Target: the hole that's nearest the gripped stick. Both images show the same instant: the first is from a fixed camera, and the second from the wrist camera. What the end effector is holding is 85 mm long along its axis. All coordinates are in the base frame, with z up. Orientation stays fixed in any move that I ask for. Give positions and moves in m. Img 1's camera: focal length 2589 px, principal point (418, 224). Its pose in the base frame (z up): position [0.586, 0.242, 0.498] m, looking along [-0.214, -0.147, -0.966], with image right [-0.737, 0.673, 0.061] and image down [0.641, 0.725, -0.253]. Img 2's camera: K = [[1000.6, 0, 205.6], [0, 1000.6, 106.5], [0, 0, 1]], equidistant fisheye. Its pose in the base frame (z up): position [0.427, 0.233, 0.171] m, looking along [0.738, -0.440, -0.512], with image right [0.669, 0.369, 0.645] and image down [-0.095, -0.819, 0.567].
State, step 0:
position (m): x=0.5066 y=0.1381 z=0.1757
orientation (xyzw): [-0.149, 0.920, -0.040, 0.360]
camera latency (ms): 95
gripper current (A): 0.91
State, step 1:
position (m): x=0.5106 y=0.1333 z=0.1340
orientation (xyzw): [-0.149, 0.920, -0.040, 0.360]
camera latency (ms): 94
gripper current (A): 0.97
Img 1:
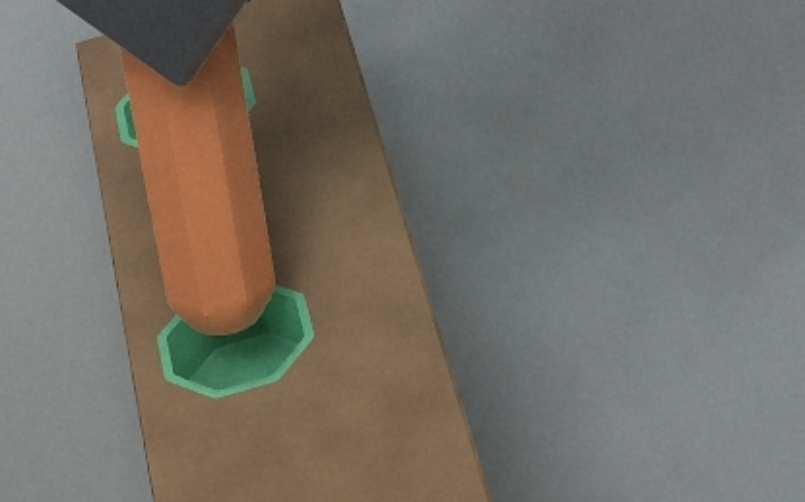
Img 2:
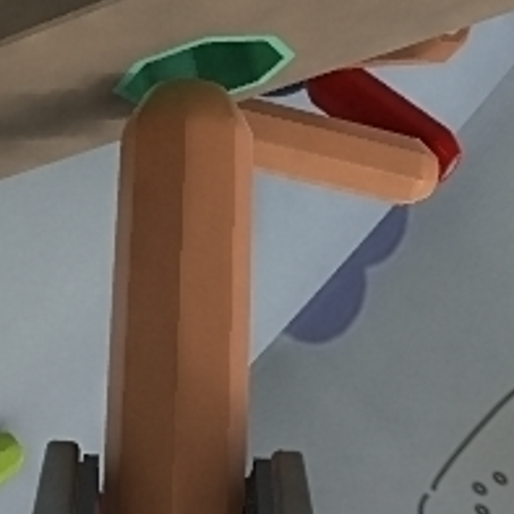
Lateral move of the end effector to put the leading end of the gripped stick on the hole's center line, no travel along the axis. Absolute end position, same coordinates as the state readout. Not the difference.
x=0.5113 y=0.1358 z=0.1358

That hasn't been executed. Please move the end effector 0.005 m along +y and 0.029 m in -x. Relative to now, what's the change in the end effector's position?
x=-0.0290 y=0.0050 z=0.0000

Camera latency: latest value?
94 ms
